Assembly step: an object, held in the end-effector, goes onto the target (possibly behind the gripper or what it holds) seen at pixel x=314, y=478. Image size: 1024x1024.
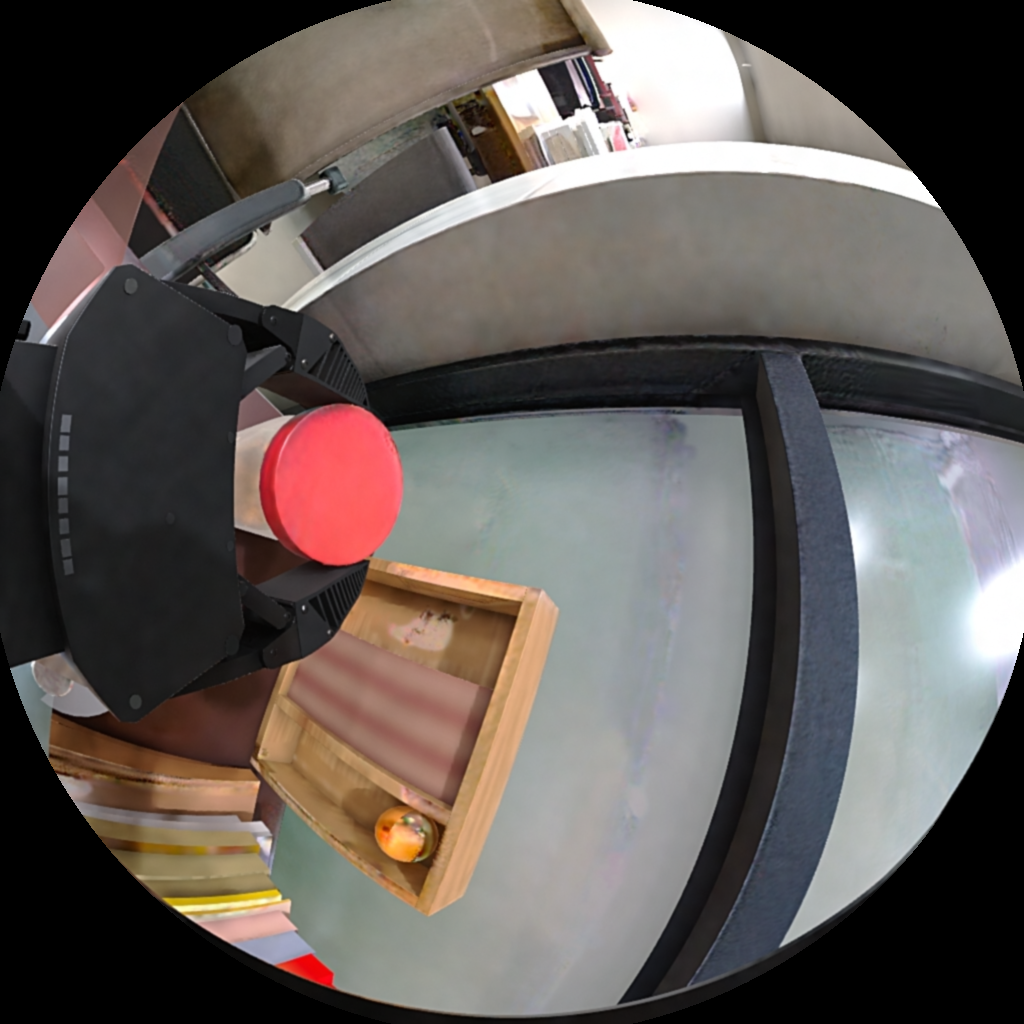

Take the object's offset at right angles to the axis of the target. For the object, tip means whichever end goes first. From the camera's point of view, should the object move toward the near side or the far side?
Toward the far side.
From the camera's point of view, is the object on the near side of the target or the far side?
The near side.
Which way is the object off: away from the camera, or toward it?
toward
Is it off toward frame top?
No
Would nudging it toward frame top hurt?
No
